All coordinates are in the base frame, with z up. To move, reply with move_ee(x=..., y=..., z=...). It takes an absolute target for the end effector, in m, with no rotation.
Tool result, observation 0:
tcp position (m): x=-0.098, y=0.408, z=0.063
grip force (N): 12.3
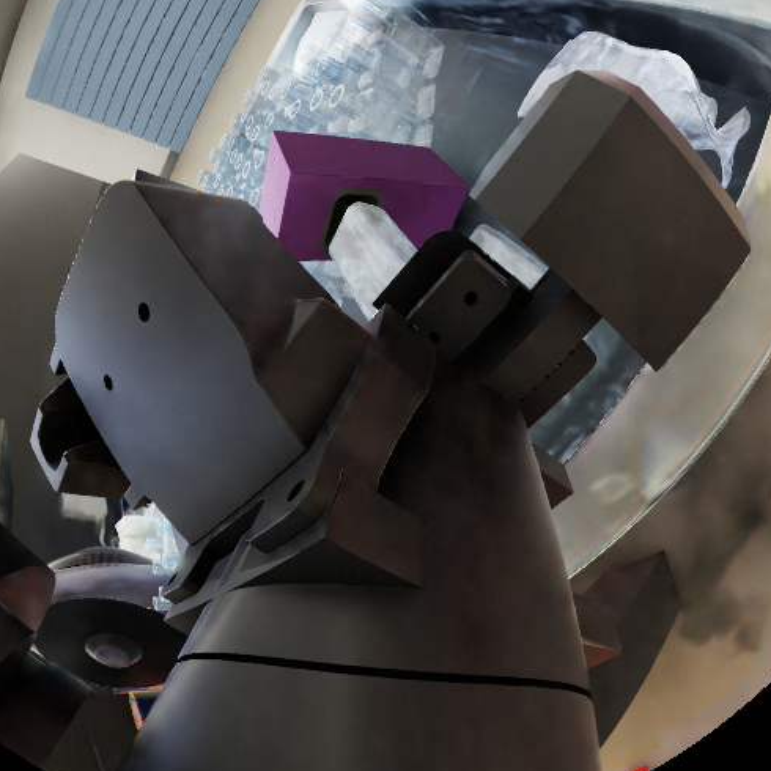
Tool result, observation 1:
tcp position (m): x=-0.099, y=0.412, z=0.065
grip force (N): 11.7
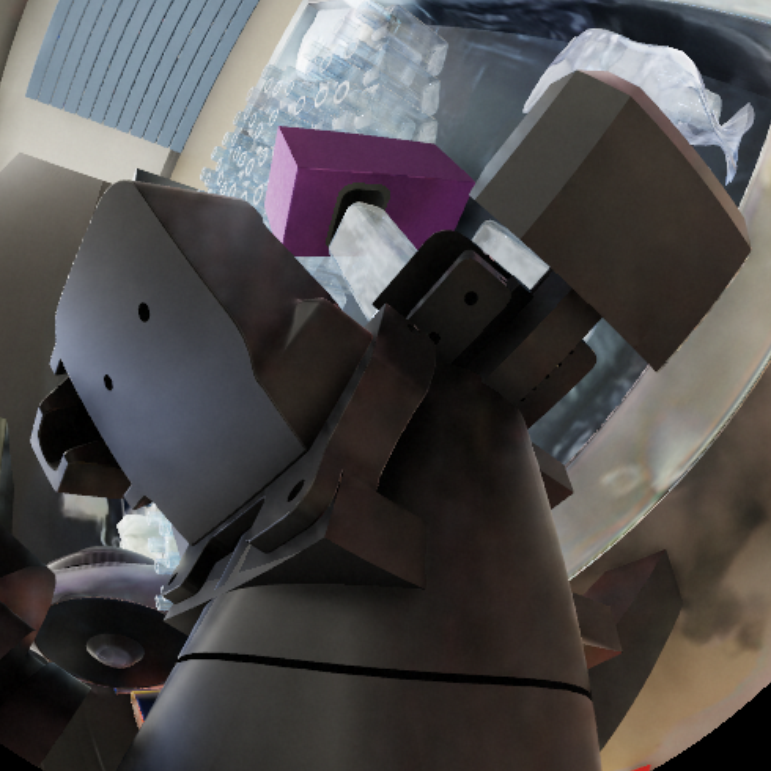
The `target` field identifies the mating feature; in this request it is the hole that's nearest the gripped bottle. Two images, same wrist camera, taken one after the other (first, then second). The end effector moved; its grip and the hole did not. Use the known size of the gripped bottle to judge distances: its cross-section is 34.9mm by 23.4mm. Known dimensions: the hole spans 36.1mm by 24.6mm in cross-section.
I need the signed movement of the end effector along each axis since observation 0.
x=-0.001, y=0.004, z=0.002
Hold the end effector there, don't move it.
move_ee(x=-0.099, y=0.412, z=0.065)
